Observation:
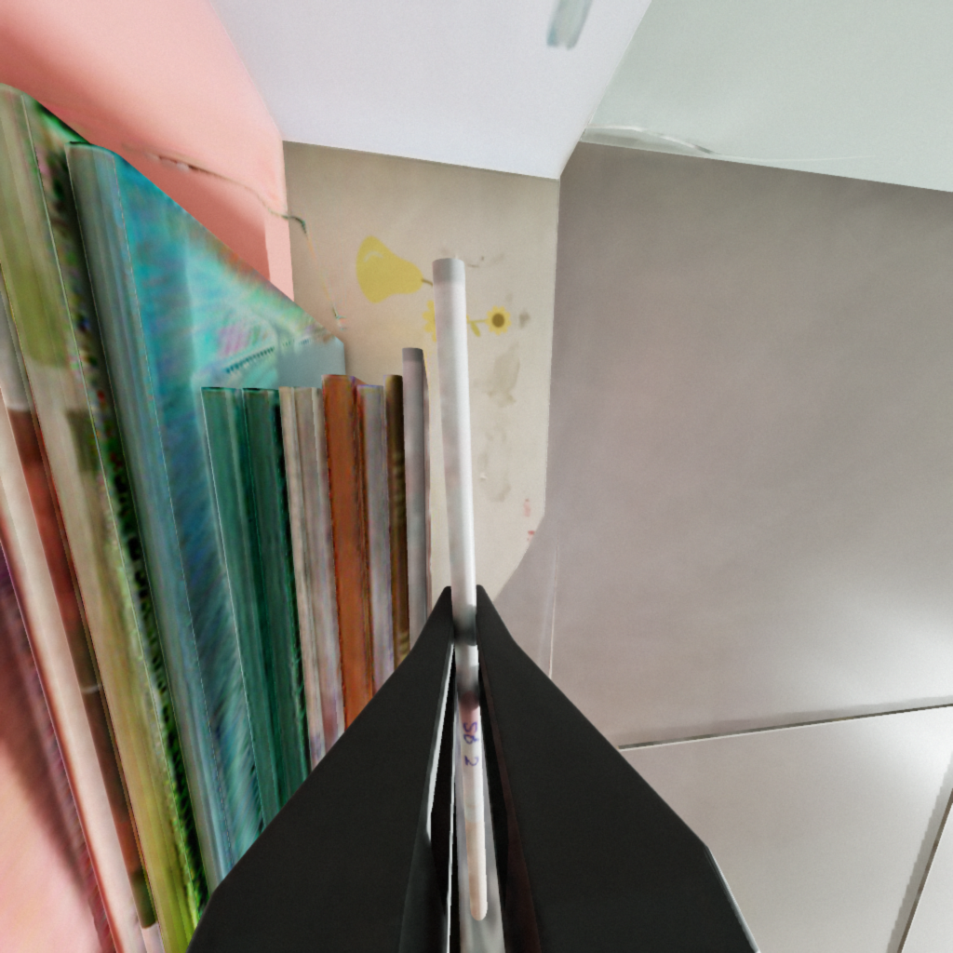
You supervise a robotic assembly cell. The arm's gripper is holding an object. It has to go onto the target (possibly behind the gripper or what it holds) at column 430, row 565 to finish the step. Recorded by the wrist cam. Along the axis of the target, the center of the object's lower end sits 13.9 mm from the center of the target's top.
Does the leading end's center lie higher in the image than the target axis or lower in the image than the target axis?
Higher
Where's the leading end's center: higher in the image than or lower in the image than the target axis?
Higher
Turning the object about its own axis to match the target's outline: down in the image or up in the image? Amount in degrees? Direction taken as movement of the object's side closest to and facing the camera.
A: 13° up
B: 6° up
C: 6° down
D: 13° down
B
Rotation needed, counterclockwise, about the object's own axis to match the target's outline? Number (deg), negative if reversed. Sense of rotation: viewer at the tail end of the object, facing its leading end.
-6
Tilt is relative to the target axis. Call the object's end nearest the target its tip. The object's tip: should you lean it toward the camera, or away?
toward
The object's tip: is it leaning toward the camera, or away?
away
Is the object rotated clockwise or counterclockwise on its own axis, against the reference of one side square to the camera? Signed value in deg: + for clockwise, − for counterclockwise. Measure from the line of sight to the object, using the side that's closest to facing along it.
-30
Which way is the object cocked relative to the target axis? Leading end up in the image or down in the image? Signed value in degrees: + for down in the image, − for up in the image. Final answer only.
1
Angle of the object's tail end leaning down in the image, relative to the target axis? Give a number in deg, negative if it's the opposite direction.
-1
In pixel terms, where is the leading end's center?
(457, 555)
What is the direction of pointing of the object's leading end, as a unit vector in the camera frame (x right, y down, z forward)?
[-1.00, 0.05, -0.05]
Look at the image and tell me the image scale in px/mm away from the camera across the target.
0.0
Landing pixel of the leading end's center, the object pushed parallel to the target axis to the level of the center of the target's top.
(429, 556)
